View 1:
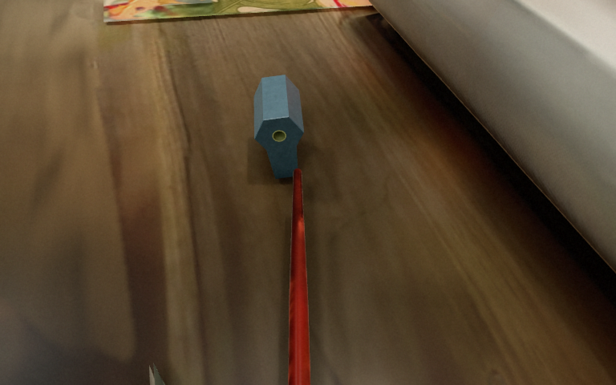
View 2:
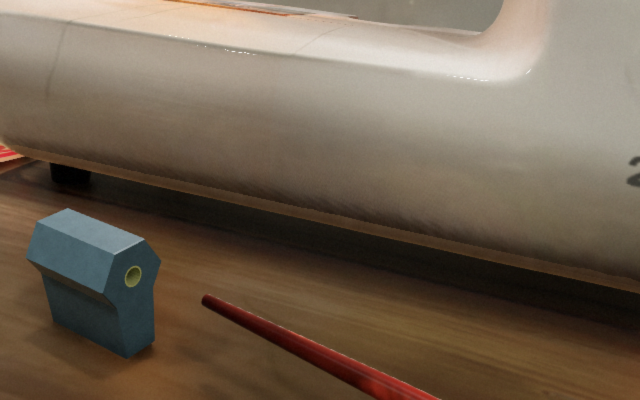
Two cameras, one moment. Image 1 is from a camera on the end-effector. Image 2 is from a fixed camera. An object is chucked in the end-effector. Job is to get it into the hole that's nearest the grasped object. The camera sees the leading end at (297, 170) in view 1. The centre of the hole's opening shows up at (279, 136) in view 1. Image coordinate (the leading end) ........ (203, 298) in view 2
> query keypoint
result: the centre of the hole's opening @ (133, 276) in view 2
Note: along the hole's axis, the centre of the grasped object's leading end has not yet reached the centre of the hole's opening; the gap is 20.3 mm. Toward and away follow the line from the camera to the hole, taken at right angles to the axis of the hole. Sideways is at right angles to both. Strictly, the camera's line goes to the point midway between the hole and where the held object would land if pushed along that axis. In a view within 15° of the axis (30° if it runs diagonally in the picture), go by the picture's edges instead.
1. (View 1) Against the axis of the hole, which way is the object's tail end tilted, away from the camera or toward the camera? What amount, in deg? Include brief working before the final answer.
Leading end at (297, 170)
50 mm back along its center line: (296, 269)
If it were straight, that would be at (307, 268)
The difference has a component of 0.4 px away from the camera
At about 1.8 px/mm, that's 0.4 / 1.8 = 0.2 mm
Its tail end leans asin(0.2 / 50) = 0° that way
So: 0°
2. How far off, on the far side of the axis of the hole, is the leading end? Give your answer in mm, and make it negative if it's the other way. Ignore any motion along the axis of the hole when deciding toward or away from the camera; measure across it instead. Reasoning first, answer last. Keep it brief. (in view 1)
View 1: leading end at (297, 170), hole at (279, 136)
View 2: leading end at (203, 298), hole at (133, 276)
Let g be the gap along the axis, d the offset away from view 1's camera, and s the offset to the right in view 1
s ≈ 6.4 mm
In view 1 it looks 14.4 mm out along the axis: 0.62 g + 0.79 d - 0.02 s = 14.4
In view 2 it looks -2.1 mm across the axis (down is positive): 0.78 d - 0.63 s = -2.1
Solving: g = 20.3 mm, d = 2.5 mm
So: 2.5
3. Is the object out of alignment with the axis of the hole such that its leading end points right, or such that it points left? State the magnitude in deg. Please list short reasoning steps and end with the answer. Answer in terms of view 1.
Leading end at (297, 170)
50 mm back along its center line: (296, 269)
If it were straight, that would be at (307, 268)
The difference has a component of 10.3 px left
At about 2.94 px/mm, that's 10.3 / 2.94 = 3.5 mm
Its tail end leans asin(3.5 / 50) = 4° that way, so its leading end points right
So: 4° right
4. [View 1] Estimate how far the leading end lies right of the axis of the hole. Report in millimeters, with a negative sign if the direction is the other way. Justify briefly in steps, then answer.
Leading end at (297, 170), hole at (279, 136)
Gap along the axis ≈ 20.3 mm
Pushed straight in, it lands at (294, 139)
Its miss has a component of 14.9 px right
Scale that way ≈ 2.31 px/mm
Offset = 14.9 / 2.31 = 6.5 mm
So: 6.5
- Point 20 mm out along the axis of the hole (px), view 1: (281, 166)
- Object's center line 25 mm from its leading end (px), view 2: (272, 333)
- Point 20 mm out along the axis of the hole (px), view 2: (186, 299)
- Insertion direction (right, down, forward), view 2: [-0.82, -0.25, 0.51]
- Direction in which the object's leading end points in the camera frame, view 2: [-0.78, -0.28, 0.56]
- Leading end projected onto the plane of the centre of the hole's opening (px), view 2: (150, 276)
